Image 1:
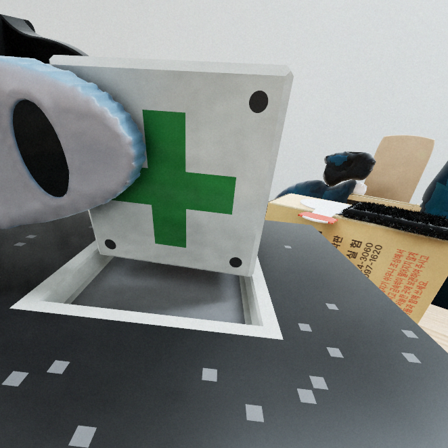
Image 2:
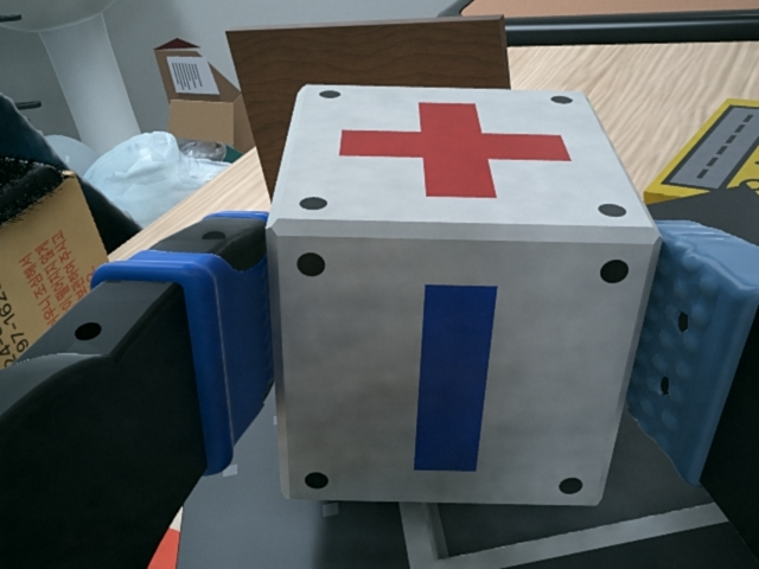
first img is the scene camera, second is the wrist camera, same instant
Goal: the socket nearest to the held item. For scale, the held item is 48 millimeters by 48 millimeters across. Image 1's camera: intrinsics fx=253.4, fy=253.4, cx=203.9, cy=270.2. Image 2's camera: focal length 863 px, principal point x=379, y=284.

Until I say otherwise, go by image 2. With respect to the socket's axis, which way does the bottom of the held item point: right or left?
left
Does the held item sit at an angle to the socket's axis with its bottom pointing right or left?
left
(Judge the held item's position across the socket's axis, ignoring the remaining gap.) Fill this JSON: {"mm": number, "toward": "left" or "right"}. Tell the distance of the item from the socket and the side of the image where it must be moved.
{"mm": 20.2, "toward": "right"}
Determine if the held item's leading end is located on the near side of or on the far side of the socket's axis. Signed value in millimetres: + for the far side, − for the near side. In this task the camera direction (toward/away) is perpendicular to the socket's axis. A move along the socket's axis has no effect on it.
1.1
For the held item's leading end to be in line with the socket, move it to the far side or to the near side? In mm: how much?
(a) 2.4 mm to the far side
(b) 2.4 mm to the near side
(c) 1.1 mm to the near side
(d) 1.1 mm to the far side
c
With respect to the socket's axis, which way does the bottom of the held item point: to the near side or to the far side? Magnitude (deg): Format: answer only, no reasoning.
1.0° to the far side
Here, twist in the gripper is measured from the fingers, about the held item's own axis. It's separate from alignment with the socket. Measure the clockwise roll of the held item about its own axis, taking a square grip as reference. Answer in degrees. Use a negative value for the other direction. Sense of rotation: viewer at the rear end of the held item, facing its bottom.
-0.5
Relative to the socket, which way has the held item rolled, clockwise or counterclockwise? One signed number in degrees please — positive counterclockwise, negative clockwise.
-6.8
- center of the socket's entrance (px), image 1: x=170, y=264
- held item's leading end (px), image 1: x=190, y=229
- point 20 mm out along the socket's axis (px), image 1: x=172, y=199
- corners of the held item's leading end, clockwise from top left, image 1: x=151, y=198, x=257, y=210, x=252, y=280, x=97, y=257
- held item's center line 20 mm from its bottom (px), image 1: x=190, y=175
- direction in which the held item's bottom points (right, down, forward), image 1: [-0.04, 0.78, 0.62]
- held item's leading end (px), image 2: x=434, y=402
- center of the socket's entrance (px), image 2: x=555, y=415
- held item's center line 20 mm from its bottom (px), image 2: x=441, y=307
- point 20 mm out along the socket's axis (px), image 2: x=546, y=320
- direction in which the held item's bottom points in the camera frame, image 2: [-0.02, 0.84, 0.55]
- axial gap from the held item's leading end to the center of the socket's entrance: 5.0 mm
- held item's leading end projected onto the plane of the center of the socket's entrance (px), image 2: x=438, y=424
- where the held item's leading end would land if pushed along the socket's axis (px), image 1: x=189, y=242
